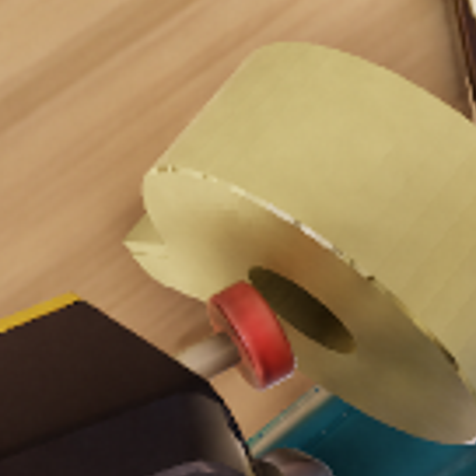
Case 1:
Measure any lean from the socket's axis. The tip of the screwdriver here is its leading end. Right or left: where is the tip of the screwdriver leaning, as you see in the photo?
right
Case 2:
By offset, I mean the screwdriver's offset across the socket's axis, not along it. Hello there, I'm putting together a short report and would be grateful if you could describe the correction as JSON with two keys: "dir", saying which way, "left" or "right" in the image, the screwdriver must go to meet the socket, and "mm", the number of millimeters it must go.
{"dir": "right", "mm": 2.3}
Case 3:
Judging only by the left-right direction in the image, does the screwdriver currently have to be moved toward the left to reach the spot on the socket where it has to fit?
No
